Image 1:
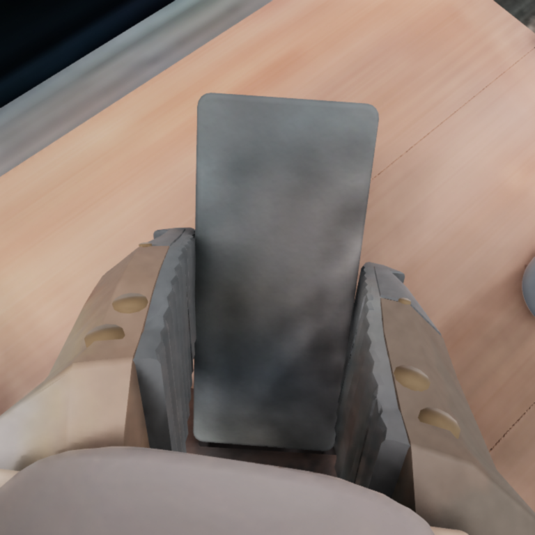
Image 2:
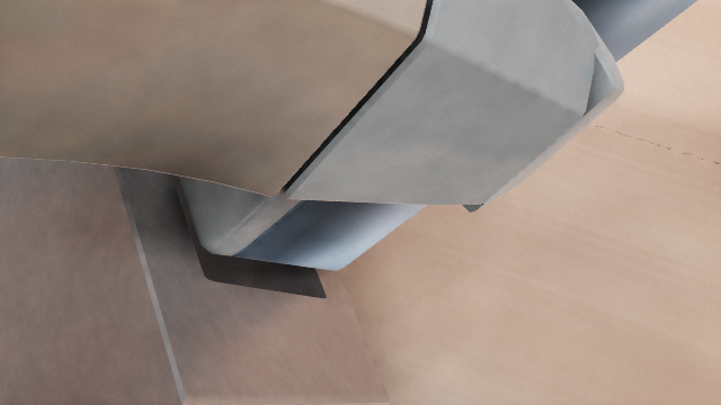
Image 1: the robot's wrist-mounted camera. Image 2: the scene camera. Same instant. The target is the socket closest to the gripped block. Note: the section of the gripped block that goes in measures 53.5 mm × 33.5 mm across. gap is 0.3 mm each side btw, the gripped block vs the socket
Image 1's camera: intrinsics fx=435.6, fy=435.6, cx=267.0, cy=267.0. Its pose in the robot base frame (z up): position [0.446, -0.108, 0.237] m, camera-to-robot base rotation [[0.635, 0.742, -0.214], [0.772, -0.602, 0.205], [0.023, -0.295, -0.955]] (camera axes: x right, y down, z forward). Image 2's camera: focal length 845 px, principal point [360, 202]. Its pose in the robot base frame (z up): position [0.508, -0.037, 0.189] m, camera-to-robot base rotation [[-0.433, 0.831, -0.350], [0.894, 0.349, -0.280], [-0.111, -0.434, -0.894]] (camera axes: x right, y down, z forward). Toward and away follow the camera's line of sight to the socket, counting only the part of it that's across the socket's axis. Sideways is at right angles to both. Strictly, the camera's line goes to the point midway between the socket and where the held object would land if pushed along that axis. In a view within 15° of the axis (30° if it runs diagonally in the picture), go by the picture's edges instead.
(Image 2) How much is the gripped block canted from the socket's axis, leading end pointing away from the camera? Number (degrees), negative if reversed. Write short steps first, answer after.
Leading end at [231, 155]
10 mm back along its center line: [263, 125]
If it were straight, that would be at [267, 126]
The difference has a component of 1.6 px towards the camera
At about 2.24 px/mm, that's 1.6 / 2.24 = 0.7 mm
Its tail end leans asin(0.7 / 10) = 4° that way, so its leading end points away from the camera
Answer: 4
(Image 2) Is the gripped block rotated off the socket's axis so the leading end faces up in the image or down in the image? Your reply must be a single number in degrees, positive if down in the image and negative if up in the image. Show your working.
Leading end at [231, 155]
10 mm back along its center line: [263, 125]
If it were straight, that would be at [267, 126]
The difference has a component of 2.7 px up in the image
At about 5.27 px/mm, that's 2.7 / 5.27 = 0.5 mm
Its tail end leans asin(0.5 / 10) = 3° that way, so its leading end points down in the image
Answer: 3
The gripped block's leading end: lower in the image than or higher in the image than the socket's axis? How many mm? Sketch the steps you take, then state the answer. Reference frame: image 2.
Leading end at [231, 155], socket at [228, 171]
Gap along the axis ≈ 2.2 mm
Pushed straight in, it lands at [223, 161]
Its miss has a component of 11.0 px up in the image
Scale that way ≈ 5.11 px/mm
Offset = 11.0 / 5.11 = 2.2 mm
Answer: 2.2 mm higher
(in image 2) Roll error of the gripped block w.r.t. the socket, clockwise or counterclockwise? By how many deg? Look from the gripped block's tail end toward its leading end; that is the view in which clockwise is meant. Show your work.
Across its leading end, its midline runs from [197, 58] to [270, 266]
Matched to the socket, that would run from [195, 57] to [272, 267]
So it's rolled about 1° clockwise
Answer: 1° clockwise
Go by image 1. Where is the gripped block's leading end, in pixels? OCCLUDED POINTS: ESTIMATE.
[264, 419]
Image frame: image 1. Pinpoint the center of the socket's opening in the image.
[269, 424]
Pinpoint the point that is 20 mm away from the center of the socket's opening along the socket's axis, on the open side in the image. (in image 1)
[273, 380]
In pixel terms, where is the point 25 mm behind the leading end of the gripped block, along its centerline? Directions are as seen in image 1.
[268, 366]
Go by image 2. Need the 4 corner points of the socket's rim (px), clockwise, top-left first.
[128, 40], [246, 91], [327, 299], [205, 280]
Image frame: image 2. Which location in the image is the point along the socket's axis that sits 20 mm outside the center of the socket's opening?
[301, 112]
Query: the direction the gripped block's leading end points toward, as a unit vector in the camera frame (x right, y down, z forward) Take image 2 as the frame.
[-0.69, 0.55, 0.47]
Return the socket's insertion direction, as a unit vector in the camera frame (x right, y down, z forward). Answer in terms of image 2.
[-0.74, 0.54, 0.40]
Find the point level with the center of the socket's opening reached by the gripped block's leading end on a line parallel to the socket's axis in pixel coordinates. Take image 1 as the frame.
[264, 424]
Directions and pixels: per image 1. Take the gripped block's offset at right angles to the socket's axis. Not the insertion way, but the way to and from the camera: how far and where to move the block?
0.6 mm farther from the camera
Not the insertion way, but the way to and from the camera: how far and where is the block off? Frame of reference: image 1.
0.6 mm too close to the camera
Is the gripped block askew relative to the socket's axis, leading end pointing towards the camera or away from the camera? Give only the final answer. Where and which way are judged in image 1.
away
